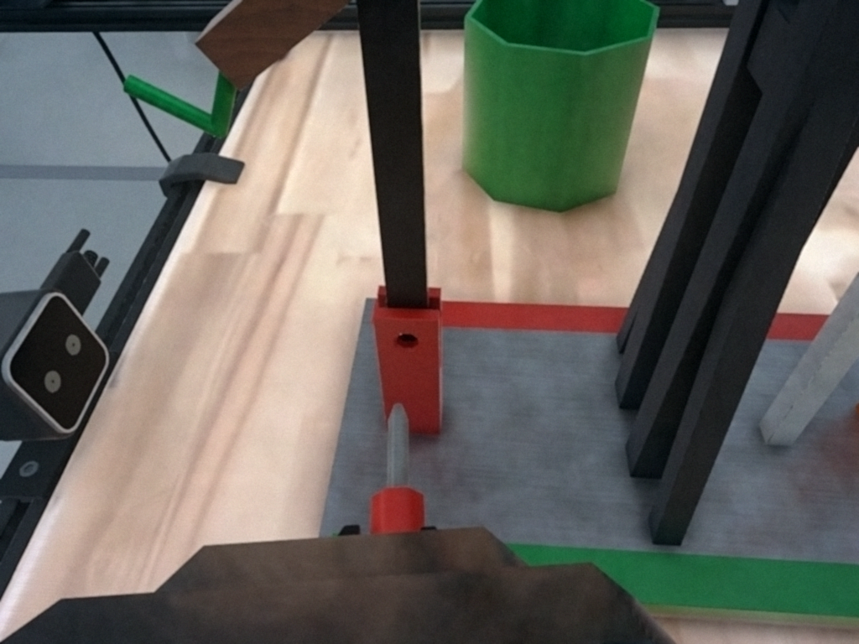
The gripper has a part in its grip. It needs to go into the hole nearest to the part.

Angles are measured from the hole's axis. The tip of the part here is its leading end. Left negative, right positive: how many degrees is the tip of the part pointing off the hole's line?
-6°
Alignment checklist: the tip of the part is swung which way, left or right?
left
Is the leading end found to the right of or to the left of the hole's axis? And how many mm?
0.4 mm left
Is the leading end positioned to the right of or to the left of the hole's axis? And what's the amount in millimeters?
0.4 mm left
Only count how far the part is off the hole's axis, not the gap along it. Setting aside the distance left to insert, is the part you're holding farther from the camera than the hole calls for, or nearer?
Nearer
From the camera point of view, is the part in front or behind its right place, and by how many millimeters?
In front, 3.2 mm
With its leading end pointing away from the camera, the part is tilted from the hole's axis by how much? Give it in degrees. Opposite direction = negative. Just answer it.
4
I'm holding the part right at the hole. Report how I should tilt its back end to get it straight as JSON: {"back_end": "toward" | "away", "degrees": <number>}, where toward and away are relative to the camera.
{"back_end": "away", "degrees": 4}
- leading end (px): (398,405)
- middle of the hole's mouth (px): (407,342)
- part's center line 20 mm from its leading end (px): (398,459)
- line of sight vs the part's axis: 51°
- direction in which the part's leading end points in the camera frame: [-0.04, -0.69, 0.72]
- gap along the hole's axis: 28.3 mm
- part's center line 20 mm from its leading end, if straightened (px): (390,462)
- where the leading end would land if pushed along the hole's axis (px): (406,336)
